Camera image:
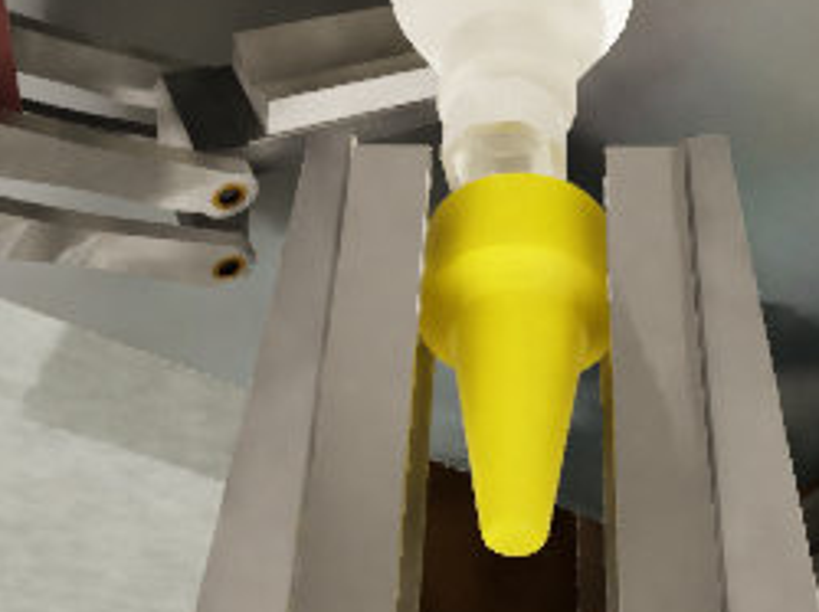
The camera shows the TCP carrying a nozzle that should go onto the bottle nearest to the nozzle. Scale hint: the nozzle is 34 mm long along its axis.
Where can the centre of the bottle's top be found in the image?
(503, 167)
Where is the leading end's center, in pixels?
(519, 240)
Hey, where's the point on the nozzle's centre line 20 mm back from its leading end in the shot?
(516, 396)
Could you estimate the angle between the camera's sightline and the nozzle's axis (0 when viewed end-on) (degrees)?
44
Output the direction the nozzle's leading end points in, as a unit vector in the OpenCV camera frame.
[0.01, -0.56, 0.83]
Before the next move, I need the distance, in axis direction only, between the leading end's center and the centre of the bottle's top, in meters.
0.0161
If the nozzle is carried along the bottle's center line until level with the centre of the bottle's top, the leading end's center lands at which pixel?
(521, 136)
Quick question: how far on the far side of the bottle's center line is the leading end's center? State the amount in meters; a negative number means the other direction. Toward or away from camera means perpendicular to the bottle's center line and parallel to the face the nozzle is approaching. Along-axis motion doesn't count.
-0.0051
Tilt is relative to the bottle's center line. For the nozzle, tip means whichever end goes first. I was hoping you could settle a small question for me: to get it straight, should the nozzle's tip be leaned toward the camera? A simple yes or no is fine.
Yes
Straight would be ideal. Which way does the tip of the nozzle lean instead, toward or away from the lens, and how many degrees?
Away from the lens, 4°
